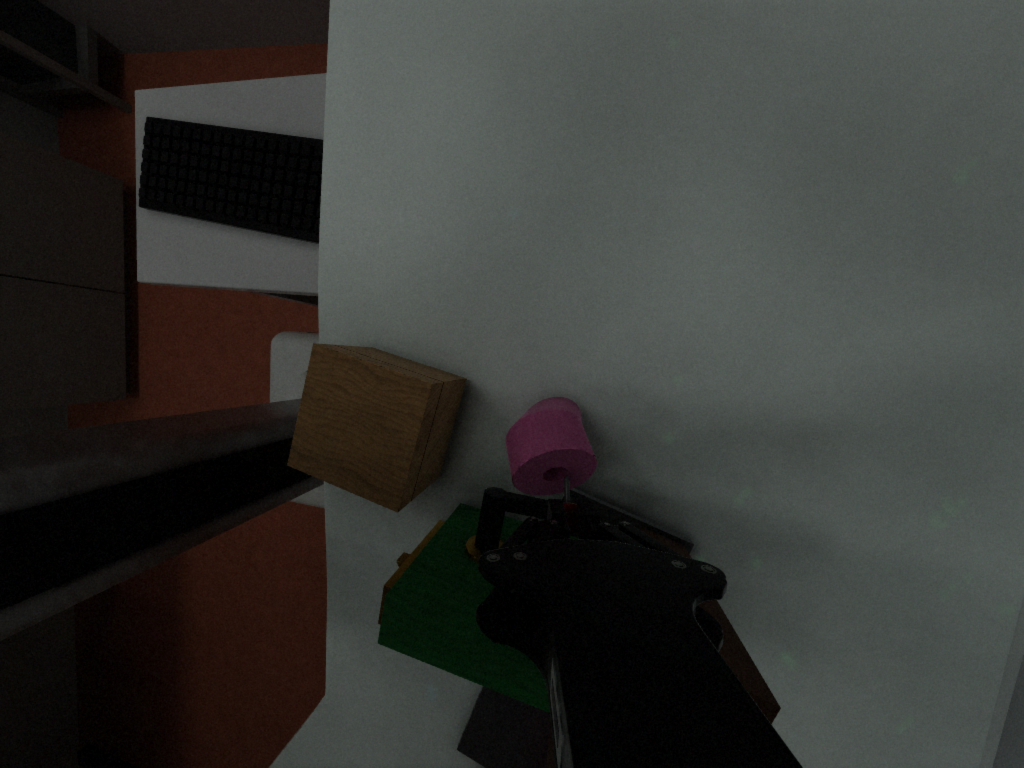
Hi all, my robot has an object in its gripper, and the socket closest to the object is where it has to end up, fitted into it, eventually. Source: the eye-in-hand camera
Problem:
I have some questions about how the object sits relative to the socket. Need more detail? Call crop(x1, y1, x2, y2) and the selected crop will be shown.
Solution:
crop(500, 440, 610, 550)
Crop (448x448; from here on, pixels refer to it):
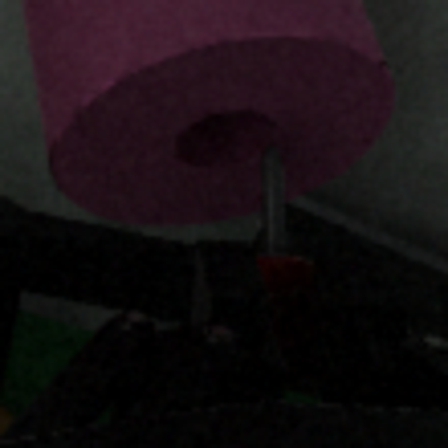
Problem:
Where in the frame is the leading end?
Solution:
x=270, y=144
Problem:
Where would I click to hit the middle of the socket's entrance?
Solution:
x=224, y=139
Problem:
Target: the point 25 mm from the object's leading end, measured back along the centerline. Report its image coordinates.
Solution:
x=277, y=320
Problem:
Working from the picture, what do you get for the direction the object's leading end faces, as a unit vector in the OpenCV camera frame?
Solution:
[0.05, -0.86, 0.50]
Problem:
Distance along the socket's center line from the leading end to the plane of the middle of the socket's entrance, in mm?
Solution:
2.6 mm
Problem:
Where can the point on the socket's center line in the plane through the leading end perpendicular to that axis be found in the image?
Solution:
x=228, y=154
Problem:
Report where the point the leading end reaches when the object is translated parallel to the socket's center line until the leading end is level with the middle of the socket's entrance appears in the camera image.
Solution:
x=265, y=128
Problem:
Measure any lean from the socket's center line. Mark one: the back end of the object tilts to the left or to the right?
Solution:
left
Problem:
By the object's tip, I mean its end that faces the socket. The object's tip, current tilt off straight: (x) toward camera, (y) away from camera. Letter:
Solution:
x
